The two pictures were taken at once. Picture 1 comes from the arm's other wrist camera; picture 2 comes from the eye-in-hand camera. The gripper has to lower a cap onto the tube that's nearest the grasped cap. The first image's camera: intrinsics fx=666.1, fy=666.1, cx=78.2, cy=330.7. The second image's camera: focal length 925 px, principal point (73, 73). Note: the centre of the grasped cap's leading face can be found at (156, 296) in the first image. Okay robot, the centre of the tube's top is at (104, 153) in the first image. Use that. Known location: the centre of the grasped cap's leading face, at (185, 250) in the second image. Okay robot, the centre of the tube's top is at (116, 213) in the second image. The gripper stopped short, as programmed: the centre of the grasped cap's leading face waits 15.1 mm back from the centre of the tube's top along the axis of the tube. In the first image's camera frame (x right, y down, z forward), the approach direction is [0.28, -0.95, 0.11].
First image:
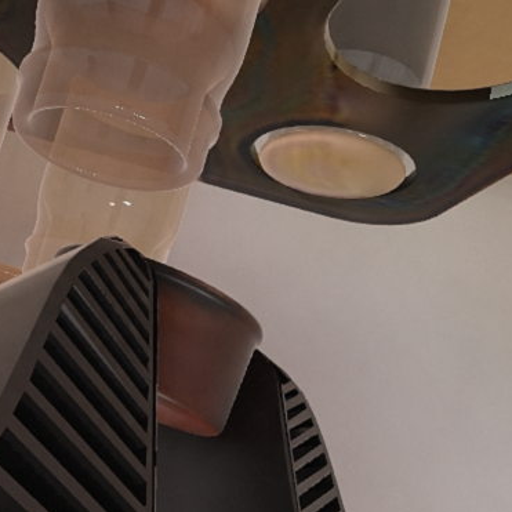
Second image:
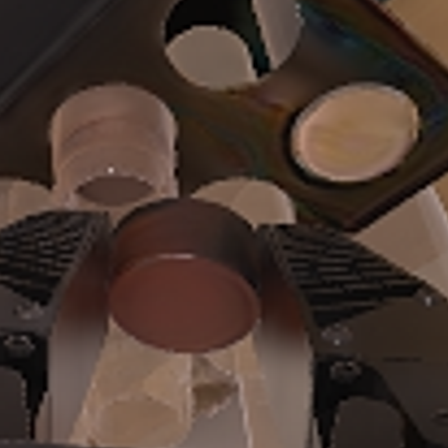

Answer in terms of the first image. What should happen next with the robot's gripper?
Swing the cap's back end 7° to the right and 3° away from the viewer, pivoting on its leading end. Move the cap 12 mm to the left and 7 mm toward the viewer. Then guide it straight on.
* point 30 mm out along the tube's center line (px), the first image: (39, 371)
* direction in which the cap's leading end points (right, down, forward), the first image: [0.40, -0.90, 0.17]
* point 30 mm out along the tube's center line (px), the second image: (120, 320)
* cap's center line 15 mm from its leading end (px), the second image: (182, 309)
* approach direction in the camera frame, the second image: [0.01, -0.57, 0.82]
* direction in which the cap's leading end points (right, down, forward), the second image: [0.14, -0.60, 0.79]
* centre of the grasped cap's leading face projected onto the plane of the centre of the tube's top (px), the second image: (179, 199)
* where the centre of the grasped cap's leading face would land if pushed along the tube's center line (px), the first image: (185, 196)
